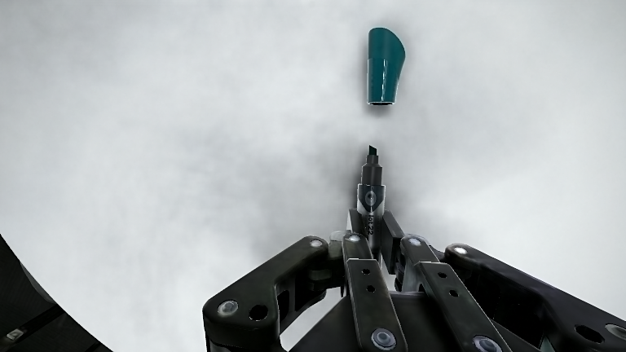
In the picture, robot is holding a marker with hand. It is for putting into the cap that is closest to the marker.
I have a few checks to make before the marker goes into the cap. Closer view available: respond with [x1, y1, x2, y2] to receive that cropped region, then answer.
[300, 50, 430, 180]
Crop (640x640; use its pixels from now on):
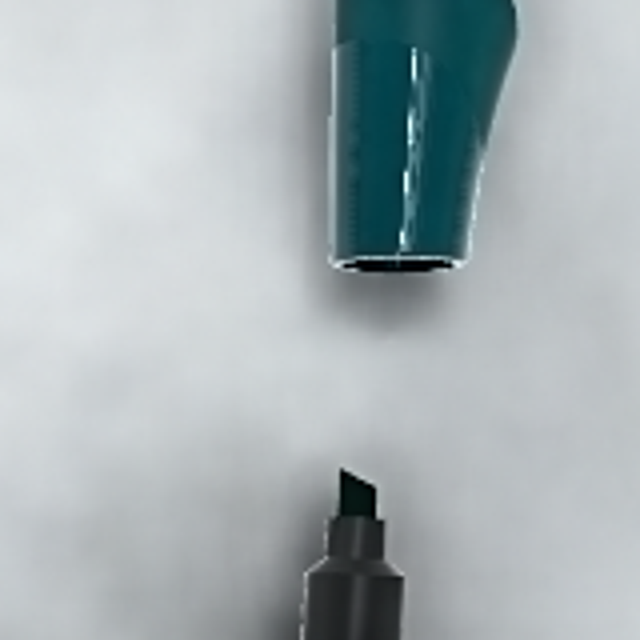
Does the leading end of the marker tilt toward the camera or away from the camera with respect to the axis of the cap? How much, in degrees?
away, 8 degrees
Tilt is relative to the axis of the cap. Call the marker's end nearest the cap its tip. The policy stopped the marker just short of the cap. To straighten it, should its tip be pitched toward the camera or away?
Its tip should be pitched toward the camera.
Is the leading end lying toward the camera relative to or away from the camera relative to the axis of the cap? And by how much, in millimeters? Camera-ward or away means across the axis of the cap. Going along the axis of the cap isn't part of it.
Unclear from this view: probably between 10.0 mm toward and 7.0 mm away. A closer look or another angle would help.
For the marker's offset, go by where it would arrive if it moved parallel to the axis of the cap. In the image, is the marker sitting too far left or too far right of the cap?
Left
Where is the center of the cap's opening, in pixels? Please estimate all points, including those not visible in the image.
[398, 265]
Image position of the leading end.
[352, 469]
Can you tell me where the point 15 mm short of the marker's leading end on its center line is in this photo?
[347, 589]
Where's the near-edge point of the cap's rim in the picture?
[399, 257]
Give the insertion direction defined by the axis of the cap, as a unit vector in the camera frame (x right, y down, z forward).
[0.02, -0.99, -0.16]
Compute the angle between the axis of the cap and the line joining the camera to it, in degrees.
83 degrees
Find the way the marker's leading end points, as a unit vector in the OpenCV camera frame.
[0.04, -1.00, -0.02]
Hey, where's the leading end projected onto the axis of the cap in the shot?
[385, 470]
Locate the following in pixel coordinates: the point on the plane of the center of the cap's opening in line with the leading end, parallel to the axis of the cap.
[364, 263]
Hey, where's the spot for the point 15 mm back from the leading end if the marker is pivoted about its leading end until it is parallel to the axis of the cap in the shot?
[345, 588]
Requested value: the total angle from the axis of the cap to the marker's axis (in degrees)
8 degrees
